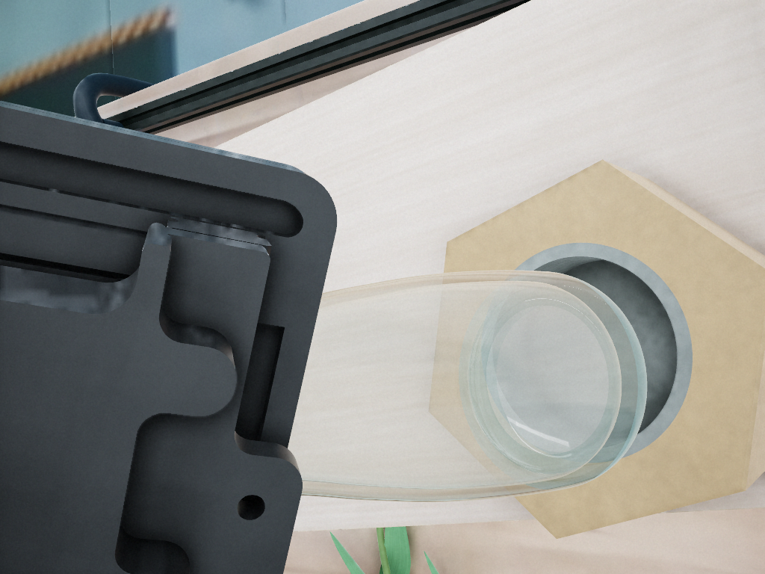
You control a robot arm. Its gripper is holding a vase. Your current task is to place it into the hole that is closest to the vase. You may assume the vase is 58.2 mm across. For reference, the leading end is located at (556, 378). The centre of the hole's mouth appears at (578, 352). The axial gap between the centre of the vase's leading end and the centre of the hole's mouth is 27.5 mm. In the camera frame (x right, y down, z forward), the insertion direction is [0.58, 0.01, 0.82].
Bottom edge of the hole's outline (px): (599, 448)
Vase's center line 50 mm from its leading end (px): (431, 386)
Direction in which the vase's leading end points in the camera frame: [0.74, 0.04, 0.68]
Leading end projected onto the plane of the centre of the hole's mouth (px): (592, 370)

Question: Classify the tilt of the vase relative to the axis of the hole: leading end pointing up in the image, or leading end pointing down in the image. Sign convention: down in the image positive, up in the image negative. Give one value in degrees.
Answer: +4

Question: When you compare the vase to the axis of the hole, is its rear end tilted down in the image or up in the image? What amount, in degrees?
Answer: Up, 4°

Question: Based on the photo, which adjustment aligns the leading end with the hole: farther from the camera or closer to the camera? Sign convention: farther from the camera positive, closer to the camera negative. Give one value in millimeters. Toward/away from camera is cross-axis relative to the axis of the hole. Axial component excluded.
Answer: +3.0

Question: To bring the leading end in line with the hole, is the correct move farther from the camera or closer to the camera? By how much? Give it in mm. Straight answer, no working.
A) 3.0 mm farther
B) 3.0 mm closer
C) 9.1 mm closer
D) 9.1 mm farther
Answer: A

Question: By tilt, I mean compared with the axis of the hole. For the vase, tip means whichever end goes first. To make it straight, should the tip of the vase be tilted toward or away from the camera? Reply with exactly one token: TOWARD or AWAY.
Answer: AWAY
